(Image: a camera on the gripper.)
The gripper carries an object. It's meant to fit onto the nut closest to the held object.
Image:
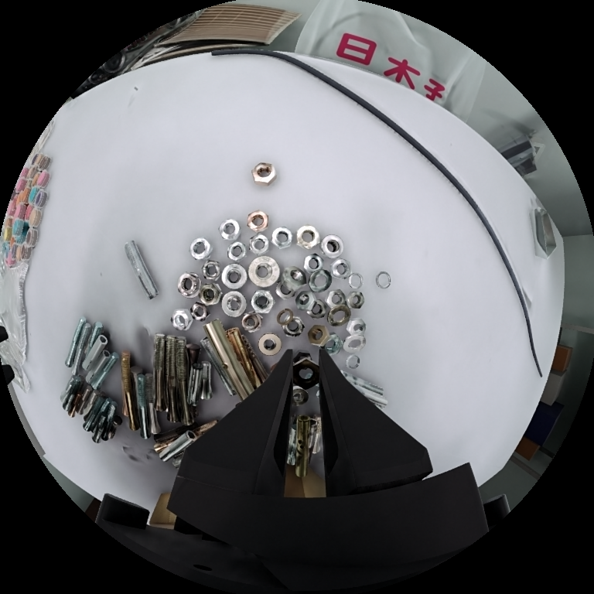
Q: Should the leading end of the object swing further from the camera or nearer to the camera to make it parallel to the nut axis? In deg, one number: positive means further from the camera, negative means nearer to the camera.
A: -14.4
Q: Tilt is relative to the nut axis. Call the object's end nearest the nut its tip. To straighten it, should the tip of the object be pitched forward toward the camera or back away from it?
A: The tip should be pitched forward toward the camera.
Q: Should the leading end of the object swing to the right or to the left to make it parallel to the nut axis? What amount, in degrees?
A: left, 3.2 degrees
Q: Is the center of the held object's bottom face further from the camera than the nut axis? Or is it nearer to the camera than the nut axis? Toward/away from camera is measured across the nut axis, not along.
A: nearer
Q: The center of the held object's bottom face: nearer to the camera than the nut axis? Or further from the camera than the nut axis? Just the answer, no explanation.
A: nearer
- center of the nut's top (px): [303, 361]
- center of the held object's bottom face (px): [305, 372]
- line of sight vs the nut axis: 23.4 degrees
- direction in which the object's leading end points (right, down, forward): [0.02, 0.14, 0.99]
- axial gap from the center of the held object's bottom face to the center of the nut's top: 29.6 mm
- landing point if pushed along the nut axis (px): [299, 354]
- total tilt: 14.8 degrees
